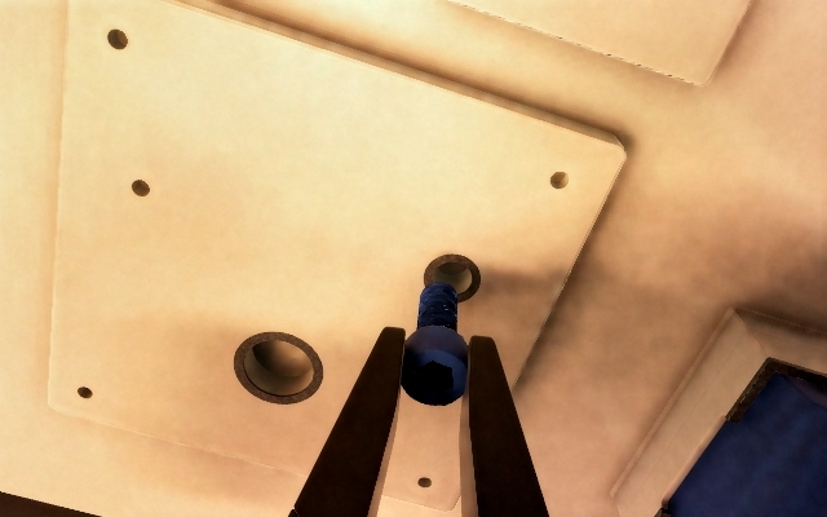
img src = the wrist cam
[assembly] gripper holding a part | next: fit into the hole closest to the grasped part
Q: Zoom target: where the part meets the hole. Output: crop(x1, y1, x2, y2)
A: crop(350, 240, 520, 410)
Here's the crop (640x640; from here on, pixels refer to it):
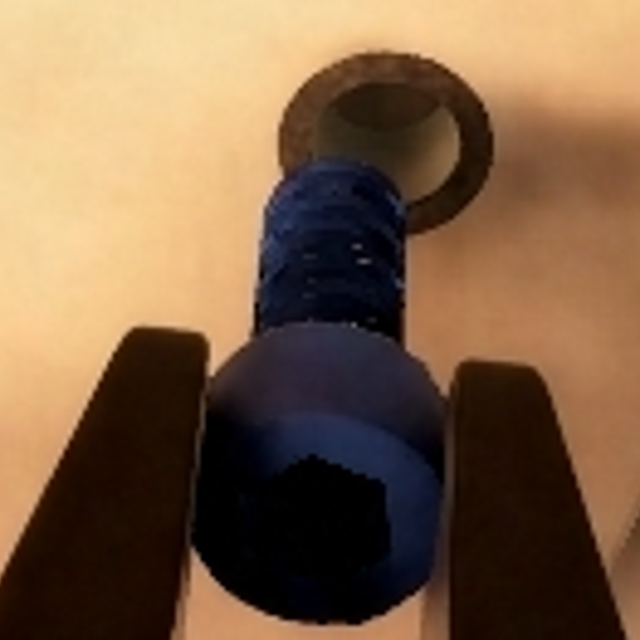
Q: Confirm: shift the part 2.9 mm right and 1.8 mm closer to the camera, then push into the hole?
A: Yes. It's already straight, so go ahead.
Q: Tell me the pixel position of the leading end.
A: x=334, y=218
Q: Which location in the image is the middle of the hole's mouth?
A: x=384, y=147
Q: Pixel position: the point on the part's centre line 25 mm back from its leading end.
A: x=322, y=491
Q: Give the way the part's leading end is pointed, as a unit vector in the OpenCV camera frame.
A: [0.06, -0.47, 0.88]
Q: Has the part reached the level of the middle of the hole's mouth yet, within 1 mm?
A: no
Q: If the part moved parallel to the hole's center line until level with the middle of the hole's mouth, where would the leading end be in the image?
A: x=336, y=173
